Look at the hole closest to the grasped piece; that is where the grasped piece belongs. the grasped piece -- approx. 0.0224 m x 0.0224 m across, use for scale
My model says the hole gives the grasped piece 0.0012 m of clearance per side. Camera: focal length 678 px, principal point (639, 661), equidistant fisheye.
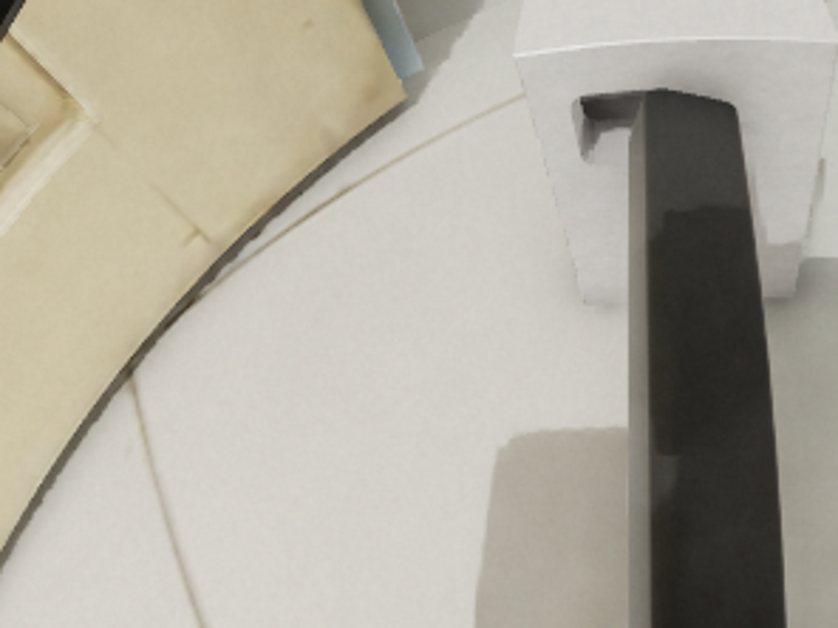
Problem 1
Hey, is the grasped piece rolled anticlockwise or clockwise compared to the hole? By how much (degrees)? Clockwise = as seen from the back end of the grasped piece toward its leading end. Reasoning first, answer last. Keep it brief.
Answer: Across its leading end, its midline runs from (635, 118) to (726, 136)
Matched to the hole, that would run from (634, 128) to (729, 125)
So it's rolled about 18° clockwise
Final answer: Clockwise, 18°
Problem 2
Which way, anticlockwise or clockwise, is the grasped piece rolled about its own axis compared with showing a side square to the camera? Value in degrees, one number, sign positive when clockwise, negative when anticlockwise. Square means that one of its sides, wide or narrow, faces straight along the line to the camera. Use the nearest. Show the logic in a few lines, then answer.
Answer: Across its leading end, its midline runs from (635, 118) to (726, 136)
Square to the camera, that would run from (634, 129) to (729, 125)
So it's rolled about 19° clockwise
Final answer: 19
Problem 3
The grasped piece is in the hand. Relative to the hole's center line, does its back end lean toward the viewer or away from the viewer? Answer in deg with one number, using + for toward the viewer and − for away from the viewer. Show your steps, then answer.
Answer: Leading end at (681, 126)
50 mm back along its center line: (691, 276)
If it were straight, that would be at (695, 278)
The difference has a component of 2.0 px toward the viewer
At about 2.94 px/mm, that's 2.0 / 2.94 = 0.7 mm
Its back end leans asin(0.7 / 50) = 1° that way, so its leading end points away from the viewer
Final answer: 1
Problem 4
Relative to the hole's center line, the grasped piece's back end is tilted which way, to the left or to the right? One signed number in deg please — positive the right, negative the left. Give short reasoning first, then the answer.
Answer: Leading end at (681, 126)
50 mm back along its center line: (691, 276)
If it were straight, that would be at (695, 278)
The difference has a component of 4.1 px to the left
At about 5.03 px/mm, that's 4.1 / 5.03 = 0.8 mm
Its back end leans asin(0.8 / 50) = 1° that way, so its leading end points to the right
Final answer: -1
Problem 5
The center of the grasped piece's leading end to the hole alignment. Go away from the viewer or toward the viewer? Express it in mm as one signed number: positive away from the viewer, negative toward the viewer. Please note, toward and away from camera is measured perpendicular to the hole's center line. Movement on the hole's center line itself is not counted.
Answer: 2.2
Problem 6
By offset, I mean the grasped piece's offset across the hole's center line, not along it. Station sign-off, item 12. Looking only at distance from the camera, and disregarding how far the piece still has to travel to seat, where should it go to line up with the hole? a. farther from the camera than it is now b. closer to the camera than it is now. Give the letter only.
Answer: a
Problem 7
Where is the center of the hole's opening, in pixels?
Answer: (626, 128)
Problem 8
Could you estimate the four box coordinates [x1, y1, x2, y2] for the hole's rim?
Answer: [567, 88, 679, 167]
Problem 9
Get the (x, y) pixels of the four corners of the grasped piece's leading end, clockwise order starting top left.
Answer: (646, 83), (742, 103), (712, 166), (625, 150)
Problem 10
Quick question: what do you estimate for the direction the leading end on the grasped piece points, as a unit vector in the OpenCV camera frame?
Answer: [-0.01, -0.99, 0.11]
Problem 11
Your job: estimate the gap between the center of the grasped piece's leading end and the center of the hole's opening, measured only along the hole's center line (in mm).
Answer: 2.9 mm
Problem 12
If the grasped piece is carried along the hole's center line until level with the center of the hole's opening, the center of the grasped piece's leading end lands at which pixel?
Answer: (680, 119)
